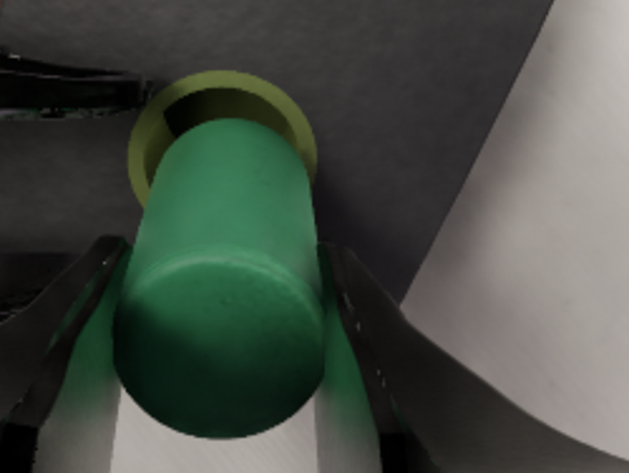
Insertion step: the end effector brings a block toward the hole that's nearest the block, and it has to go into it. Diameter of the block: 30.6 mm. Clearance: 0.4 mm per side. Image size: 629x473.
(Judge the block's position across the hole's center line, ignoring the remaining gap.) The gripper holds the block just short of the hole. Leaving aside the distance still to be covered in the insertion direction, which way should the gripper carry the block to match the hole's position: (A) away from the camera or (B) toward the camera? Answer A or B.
B

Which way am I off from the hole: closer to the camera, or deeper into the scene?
Deeper into the scene.

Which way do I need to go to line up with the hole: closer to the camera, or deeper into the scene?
Closer to the camera.

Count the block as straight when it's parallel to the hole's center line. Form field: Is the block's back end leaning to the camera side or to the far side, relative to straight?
The back end leans 4° to the camera side.

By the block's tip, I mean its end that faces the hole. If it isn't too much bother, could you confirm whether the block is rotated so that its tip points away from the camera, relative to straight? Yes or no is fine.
Yes

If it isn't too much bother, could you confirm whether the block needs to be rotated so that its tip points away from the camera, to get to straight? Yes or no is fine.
No

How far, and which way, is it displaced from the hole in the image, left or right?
2.3 mm right

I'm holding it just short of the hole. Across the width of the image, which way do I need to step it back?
To the left.

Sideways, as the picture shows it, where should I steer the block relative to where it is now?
Further left
